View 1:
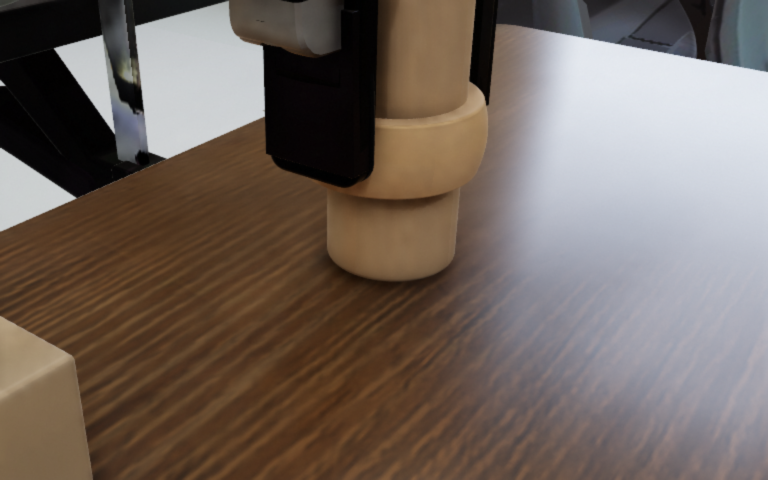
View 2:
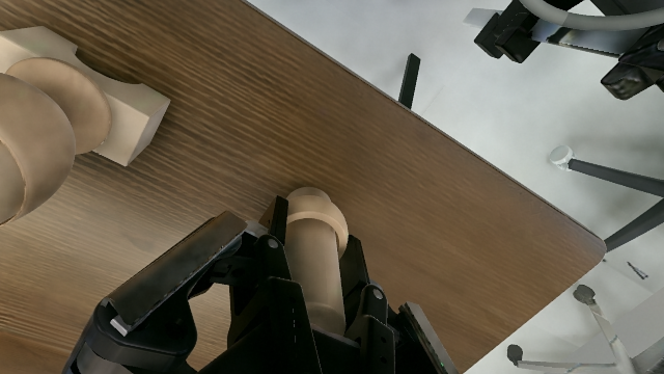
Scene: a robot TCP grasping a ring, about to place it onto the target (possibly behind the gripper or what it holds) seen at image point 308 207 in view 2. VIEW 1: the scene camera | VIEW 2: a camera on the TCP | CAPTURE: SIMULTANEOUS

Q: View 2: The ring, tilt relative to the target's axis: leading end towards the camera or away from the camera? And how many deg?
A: Towards, 1 deg

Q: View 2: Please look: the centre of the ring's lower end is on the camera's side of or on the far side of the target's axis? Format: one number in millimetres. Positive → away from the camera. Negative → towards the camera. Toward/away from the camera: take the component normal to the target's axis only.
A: -2

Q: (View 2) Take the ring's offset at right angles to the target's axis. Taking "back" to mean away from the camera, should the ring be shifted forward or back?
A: back

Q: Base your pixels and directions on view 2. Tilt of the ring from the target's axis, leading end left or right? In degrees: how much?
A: 0 deg

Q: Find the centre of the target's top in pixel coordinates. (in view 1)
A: (391,247)

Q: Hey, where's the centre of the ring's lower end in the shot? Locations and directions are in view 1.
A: (386,160)

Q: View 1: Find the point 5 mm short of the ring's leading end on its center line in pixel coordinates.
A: (387,139)

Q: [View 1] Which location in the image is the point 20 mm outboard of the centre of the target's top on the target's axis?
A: (394,167)

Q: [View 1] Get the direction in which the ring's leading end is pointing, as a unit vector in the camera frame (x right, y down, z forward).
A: [-0.04, 0.88, 0.48]

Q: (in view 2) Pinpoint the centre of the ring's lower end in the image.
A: (308,225)

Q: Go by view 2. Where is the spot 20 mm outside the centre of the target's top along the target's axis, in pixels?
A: (308,227)

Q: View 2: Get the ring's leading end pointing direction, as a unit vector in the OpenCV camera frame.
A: [-0.05, -0.49, 0.87]

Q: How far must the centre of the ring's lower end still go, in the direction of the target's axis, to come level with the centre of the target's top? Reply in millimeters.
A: 22 mm

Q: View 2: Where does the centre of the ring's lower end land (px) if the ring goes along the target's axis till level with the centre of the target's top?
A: (308,205)

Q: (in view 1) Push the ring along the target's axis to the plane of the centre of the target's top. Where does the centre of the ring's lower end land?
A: (382,246)

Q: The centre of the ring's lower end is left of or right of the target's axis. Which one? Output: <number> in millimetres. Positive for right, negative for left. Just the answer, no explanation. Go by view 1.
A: -2
